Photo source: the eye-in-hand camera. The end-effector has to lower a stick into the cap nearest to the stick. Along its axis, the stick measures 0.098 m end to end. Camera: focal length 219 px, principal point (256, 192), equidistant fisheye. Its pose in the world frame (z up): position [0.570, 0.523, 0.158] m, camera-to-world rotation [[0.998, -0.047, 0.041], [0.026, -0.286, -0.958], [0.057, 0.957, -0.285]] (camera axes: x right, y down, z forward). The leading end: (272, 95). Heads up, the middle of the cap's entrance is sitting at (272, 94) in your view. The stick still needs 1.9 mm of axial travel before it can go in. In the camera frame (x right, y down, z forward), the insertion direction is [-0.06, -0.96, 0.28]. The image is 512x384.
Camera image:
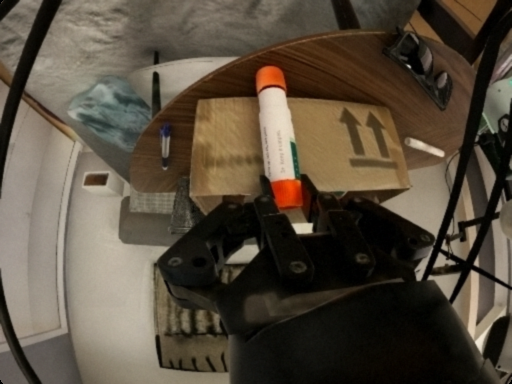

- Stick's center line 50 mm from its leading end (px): (279, 147)
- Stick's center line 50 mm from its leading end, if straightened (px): (278, 144)
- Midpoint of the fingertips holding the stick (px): (282, 185)
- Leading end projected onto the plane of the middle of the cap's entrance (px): (271, 94)

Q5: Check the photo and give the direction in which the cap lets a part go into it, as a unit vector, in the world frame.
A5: [0.00, 0.00, -1.00]

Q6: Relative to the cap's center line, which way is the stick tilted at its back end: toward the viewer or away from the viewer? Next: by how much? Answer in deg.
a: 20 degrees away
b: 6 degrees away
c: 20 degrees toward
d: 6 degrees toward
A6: b

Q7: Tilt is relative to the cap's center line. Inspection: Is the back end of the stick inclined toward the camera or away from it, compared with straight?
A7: The back end is inclined 6° away from the camera.
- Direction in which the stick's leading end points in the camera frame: [-0.09, -0.98, 0.18]

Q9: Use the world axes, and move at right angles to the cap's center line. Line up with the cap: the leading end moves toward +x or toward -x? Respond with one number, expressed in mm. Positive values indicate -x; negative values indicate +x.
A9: -0.2
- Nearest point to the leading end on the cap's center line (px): (272, 95)

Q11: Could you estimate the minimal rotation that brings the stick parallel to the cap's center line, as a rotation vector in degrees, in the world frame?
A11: [-6, -2, 0]

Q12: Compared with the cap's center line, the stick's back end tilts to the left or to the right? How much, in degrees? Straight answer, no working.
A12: Right, 1 degree
